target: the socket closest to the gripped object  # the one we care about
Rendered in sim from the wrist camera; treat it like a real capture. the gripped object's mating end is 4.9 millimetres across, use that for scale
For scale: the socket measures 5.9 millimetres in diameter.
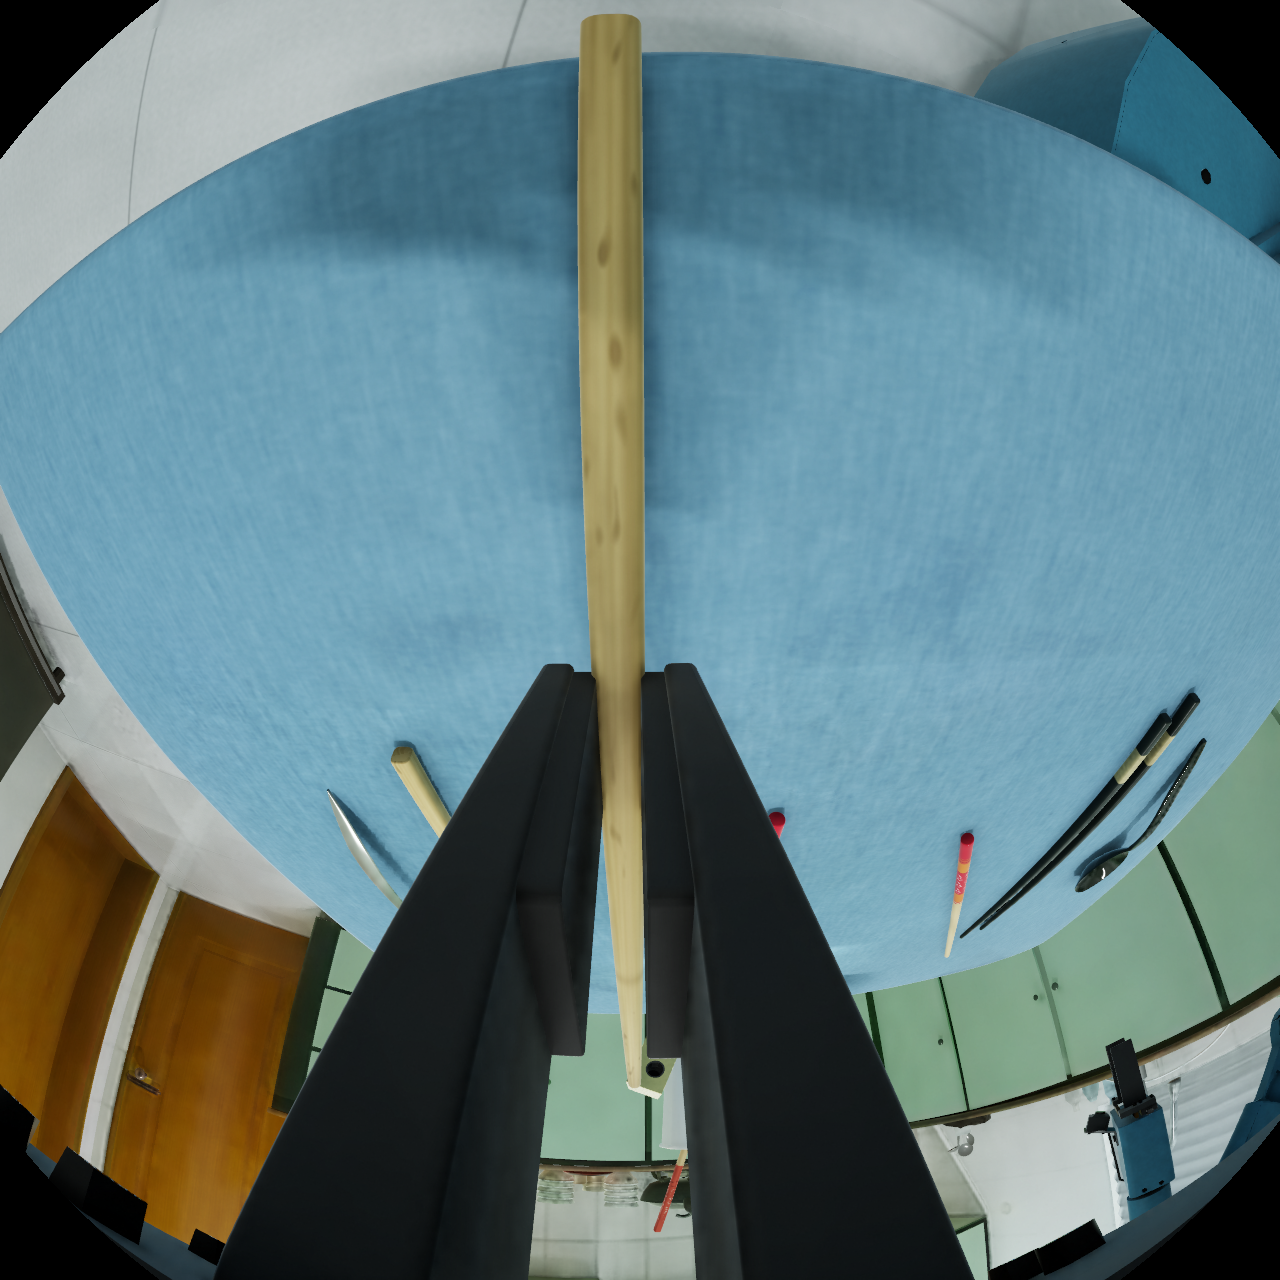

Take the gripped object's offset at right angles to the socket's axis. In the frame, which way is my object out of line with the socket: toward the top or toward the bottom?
bottom
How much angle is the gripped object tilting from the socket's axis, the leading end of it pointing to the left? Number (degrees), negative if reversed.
0
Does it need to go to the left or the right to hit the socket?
right
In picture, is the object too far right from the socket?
No
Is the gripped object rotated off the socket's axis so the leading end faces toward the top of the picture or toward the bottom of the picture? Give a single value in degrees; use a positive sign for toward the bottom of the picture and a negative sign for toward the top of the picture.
16
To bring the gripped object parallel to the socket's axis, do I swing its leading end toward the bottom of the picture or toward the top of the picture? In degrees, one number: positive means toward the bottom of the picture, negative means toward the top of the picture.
-16
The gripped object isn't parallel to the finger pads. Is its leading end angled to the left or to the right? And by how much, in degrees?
0 deg
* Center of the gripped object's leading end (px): (634, 1083)
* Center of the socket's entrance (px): (655, 1069)
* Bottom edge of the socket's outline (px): (655, 1076)
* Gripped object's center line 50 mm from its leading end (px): (631, 1020)
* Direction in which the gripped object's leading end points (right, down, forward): [0.01, 0.91, 0.42]
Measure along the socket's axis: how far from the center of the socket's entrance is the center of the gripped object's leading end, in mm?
Unclear from nearly end-on: about 21 to 44 mm. A look from the side would settle it.
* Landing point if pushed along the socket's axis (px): (635, 1088)
